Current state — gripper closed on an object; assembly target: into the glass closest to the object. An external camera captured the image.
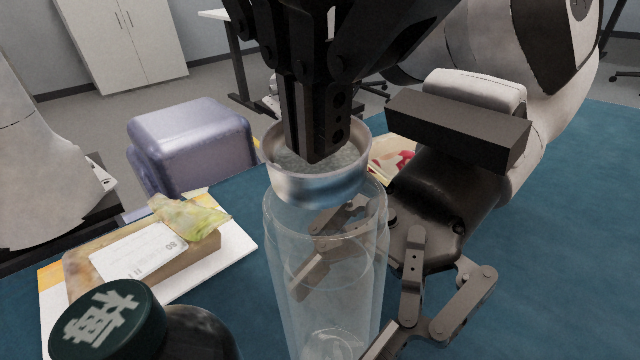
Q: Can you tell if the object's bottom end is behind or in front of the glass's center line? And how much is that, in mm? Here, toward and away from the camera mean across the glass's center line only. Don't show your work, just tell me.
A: behind, 7.7 mm

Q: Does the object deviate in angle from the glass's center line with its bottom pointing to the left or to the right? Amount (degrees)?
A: right, 1 degree

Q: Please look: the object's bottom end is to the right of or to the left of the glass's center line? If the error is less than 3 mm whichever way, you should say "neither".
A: neither

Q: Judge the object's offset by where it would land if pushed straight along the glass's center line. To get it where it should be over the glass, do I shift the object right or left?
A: right

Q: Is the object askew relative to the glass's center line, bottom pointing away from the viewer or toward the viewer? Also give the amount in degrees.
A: away, 8 degrees

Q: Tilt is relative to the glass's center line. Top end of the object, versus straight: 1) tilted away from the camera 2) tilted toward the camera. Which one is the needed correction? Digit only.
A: 1

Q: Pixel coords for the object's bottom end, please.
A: [318, 173]

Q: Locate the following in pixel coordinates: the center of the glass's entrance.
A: [324, 195]

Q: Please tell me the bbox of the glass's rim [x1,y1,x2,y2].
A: [269, 165, 379, 235]

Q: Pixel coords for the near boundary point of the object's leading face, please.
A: [320, 209]

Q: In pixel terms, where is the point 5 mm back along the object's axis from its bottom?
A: [317, 166]

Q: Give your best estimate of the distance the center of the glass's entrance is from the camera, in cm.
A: 14.9 cm

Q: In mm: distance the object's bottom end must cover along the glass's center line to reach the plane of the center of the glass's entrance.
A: 7.8 mm

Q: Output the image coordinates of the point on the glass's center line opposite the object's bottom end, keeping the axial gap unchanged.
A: [323, 182]

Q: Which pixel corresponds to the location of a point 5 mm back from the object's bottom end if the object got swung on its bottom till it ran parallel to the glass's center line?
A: [317, 165]

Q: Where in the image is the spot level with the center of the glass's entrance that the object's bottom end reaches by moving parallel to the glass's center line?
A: [319, 186]

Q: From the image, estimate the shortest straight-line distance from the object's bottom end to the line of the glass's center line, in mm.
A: 8.0 mm
